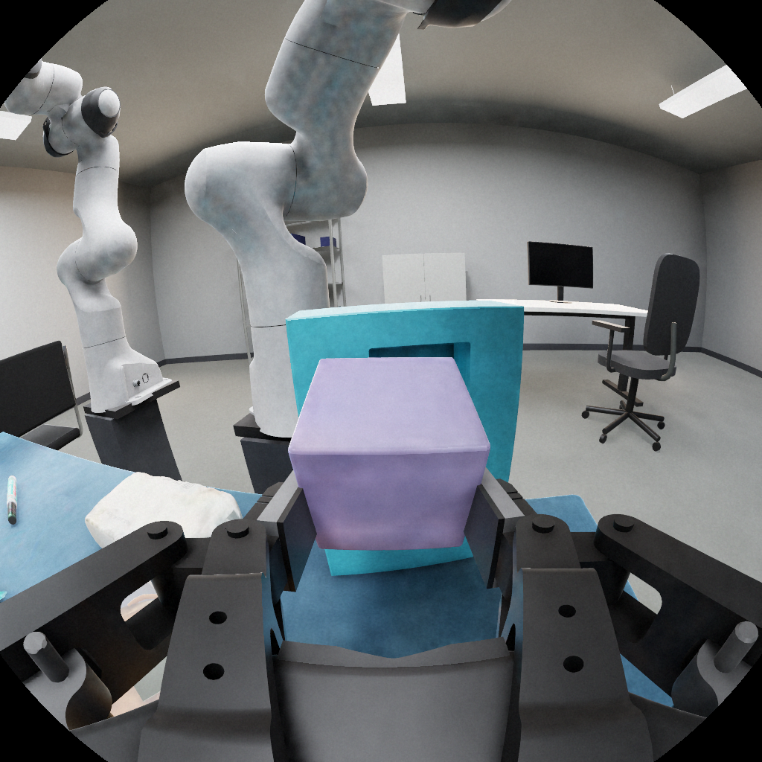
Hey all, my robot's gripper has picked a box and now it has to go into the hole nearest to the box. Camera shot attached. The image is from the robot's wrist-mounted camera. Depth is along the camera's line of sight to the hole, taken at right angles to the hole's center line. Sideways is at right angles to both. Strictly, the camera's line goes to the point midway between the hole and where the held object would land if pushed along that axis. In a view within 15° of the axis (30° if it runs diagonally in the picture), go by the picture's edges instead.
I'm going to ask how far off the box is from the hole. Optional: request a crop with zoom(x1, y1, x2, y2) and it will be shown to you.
zoom(200, 270, 510, 580)
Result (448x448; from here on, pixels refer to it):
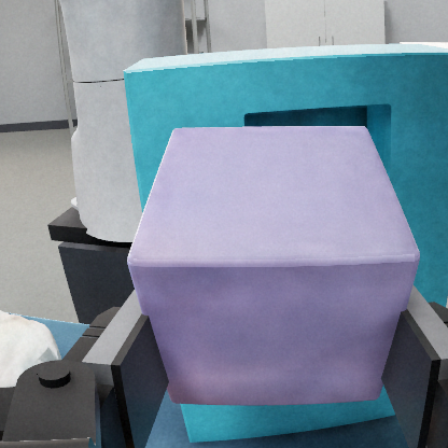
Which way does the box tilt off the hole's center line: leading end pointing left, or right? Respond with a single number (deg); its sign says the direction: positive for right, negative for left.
11
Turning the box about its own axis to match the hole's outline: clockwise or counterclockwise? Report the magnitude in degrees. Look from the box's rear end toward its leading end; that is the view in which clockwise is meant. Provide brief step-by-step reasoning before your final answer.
Across its leading end, its midline runs from x=183, y=204 to x=358, y=201
Matched to the hole, that would run from x=183, y=205 to x=358, y=200
So it's rolled about 1° clockwise
Final answer: counterclockwise, 1°
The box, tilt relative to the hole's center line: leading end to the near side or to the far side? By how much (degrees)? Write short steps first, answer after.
Leading end at x=270, y=203
50 mm back along its center line: x=273, y=347
If it were straight, that would be at x=302, y=303
The difference has a component of 33.9 px to the far side
At about 3.98 px/mm, that's 33.9 / 3.98 = 8.5 mm
Its rear end leans asin(8.5 / 50) = 10° that way, so its leading end points to the near side
Final answer: near side, 10°
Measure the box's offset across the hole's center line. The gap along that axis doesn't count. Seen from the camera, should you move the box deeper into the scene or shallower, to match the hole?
Deeper
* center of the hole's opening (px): x=321, y=178
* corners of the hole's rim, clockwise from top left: x=243, y=113, x=391, y=103, x=387, y=234, x=253, y=250
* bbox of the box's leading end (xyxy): [172, 123, 366, 267]
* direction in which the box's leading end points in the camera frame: [0.00, -0.52, 0.86]
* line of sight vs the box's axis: 37°
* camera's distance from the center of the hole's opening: 16.6 cm
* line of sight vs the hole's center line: 24°
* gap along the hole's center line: 29.9 mm
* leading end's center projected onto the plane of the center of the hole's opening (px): x=260, y=170
